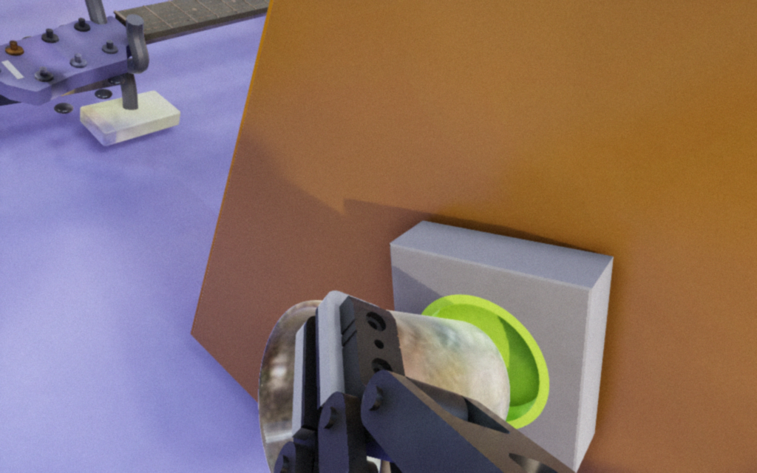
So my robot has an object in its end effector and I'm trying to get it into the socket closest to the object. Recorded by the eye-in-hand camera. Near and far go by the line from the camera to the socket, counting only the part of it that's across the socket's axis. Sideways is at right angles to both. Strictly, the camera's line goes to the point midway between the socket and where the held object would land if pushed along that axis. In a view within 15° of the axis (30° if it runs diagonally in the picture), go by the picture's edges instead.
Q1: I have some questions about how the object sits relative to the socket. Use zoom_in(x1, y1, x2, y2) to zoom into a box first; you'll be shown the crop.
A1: zoom_in(340, 233, 580, 473)
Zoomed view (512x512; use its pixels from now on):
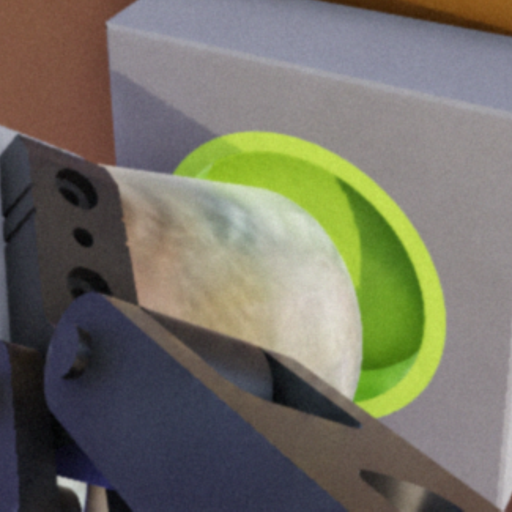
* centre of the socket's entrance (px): (292, 280)
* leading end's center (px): (261, 321)
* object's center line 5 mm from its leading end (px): (244, 325)
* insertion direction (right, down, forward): [0.57, -0.37, 0.73]
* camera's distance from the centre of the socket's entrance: 25.3 cm
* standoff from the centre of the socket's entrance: 15 mm
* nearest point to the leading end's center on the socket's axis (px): (257, 322)
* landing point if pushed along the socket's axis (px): (296, 279)
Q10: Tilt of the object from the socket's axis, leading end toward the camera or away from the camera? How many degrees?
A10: 10° away
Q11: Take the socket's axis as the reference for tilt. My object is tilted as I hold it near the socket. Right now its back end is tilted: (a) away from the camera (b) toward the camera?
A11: b
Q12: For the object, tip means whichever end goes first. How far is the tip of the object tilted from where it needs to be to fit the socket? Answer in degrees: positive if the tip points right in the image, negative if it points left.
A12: +23°
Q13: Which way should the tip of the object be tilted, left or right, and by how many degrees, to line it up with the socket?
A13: Left, 23 degrees
